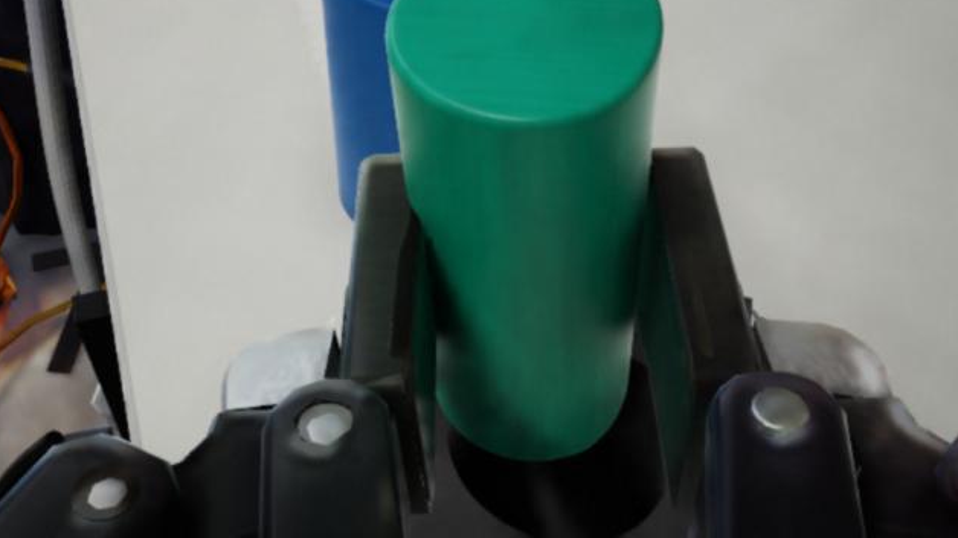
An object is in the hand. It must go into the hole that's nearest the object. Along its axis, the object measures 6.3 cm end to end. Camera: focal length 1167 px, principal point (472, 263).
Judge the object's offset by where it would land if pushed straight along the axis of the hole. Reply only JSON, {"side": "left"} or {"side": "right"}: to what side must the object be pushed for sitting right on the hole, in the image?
{"side": "right"}
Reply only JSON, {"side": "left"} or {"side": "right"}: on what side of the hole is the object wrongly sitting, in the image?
{"side": "left"}
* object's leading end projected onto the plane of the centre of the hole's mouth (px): (529, 398)
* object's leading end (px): (532, 375)
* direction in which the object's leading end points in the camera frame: [0.05, 0.63, 0.78]
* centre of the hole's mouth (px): (564, 432)
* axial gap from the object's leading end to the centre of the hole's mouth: 6 mm
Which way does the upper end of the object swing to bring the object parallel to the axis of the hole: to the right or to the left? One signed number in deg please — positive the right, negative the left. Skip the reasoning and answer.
4.6
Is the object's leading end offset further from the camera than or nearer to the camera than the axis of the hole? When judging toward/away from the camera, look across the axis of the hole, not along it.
further
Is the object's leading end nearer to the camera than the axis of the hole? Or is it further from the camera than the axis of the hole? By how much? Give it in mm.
5 mm further
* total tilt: 4.6°
